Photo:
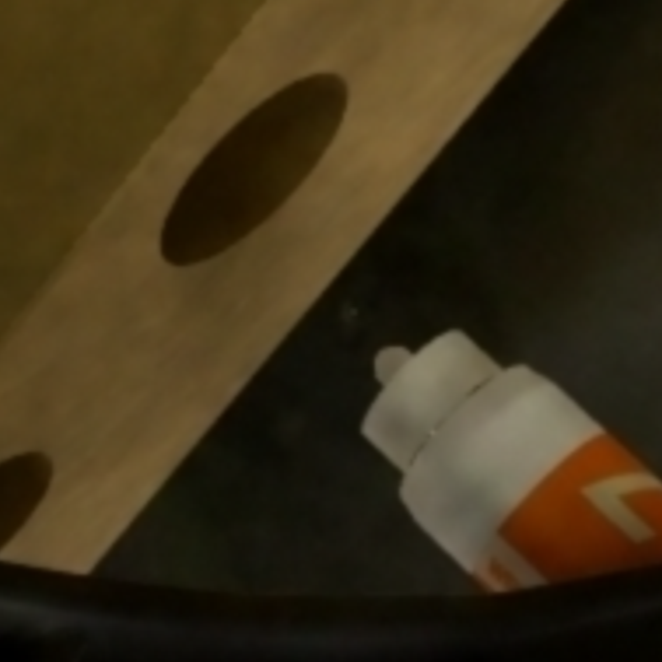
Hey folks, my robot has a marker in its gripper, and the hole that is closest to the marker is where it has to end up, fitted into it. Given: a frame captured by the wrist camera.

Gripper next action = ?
Swing the marker's tail end 2.4° farther from the camera, pivoting on its leading end. Shift the marker 3.9 mm up in the image. Then guide it straight in.
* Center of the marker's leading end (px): [380, 353]
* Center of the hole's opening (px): [256, 171]
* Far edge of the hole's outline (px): [285, 201]
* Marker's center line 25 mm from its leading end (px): [584, 545]
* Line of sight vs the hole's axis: 70.0°
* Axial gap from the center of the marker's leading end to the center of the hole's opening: 19.7 mm
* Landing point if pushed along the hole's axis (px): [225, 202]
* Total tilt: 2.5°
